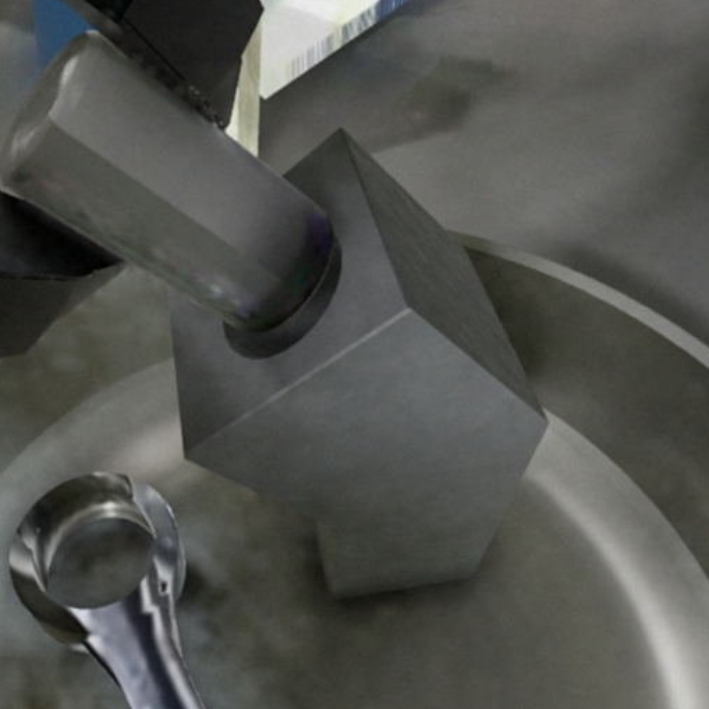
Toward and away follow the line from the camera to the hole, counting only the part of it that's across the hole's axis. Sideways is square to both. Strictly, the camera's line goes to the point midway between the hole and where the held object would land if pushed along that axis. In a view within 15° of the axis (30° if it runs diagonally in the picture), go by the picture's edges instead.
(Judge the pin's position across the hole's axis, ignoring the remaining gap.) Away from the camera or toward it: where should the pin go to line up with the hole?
Away from it
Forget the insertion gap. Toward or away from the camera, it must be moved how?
Away from the camera
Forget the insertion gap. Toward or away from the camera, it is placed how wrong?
Too much toward the camera
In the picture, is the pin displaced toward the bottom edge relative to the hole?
No
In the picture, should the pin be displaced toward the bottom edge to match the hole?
Yes
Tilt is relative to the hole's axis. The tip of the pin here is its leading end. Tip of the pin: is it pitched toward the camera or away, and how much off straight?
Toward, 4°
